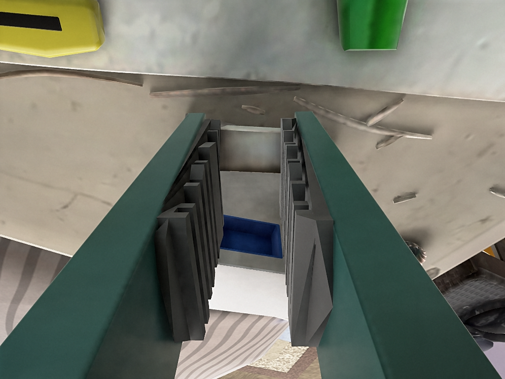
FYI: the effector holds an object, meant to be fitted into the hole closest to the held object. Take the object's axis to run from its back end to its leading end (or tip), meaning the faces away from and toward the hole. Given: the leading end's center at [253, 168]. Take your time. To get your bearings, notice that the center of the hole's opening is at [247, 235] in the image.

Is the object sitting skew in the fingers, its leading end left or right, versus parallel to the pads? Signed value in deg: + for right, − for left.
-2
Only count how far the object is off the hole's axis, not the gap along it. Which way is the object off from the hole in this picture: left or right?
left
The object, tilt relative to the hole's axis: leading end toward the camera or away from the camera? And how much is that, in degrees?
toward, 23 deg
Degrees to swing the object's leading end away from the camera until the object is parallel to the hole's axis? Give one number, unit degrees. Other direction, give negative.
23
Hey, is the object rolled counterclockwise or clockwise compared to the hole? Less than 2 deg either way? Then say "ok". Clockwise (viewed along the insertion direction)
clockwise
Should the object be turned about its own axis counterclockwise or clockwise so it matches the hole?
counterclockwise
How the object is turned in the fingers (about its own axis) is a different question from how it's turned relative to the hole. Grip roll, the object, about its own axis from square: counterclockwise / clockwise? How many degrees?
clockwise, 8 deg
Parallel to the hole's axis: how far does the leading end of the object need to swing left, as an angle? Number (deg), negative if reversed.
19
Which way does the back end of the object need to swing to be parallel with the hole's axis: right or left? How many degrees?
right, 19 deg
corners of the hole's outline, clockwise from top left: [217, 214], [276, 225], [279, 256], [214, 246]
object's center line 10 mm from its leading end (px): [253, 128]
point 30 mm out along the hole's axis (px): [277, 159]
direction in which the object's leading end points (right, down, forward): [-0.01, 0.96, 0.27]
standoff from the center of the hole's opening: 25.6 mm
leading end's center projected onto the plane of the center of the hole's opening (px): [231, 232]
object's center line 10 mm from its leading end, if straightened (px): [264, 136]
